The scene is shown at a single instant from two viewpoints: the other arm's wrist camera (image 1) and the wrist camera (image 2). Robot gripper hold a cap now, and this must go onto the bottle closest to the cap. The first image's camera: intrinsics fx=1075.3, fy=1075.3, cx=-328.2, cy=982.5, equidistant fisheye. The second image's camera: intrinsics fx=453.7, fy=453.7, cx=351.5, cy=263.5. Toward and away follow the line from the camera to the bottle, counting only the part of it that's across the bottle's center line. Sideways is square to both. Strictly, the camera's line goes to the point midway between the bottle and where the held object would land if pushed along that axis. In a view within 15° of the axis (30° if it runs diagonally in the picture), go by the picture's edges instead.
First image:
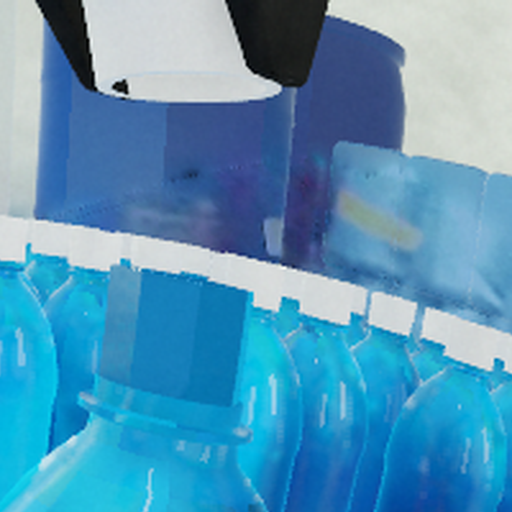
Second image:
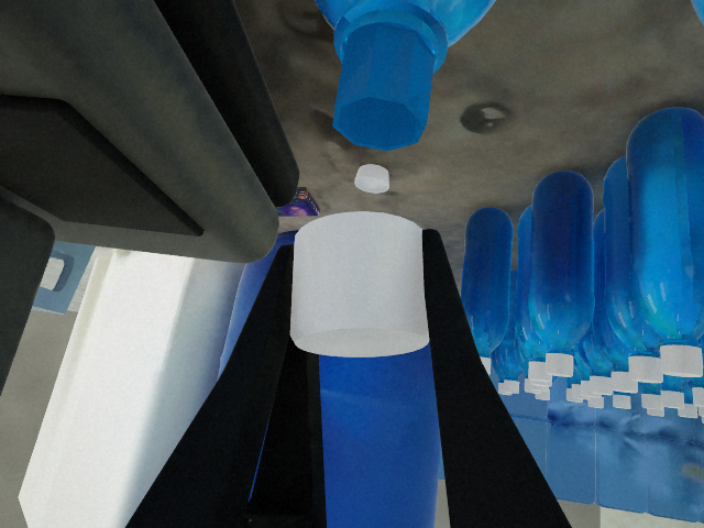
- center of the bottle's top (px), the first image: (183, 277)
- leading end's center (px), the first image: (188, 87)
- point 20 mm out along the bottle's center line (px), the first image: (194, 167)
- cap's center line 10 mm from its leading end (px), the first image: (180, 32)
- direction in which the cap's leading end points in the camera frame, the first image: [0.16, 0.81, 0.57]
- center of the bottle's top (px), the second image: (378, 124)
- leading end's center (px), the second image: (360, 243)
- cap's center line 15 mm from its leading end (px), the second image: (361, 304)
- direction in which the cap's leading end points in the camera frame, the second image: [-0.01, -0.92, 0.38]
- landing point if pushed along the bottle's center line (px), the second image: (378, 119)
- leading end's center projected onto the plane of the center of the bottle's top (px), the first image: (172, 275)

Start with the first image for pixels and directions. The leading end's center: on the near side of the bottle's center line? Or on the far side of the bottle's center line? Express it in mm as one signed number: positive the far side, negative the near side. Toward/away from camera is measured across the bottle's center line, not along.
-1.6

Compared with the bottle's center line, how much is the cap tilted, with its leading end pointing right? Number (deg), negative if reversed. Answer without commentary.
10

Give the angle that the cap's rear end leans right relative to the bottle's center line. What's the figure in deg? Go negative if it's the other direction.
-10

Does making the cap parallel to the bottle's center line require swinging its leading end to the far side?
yes
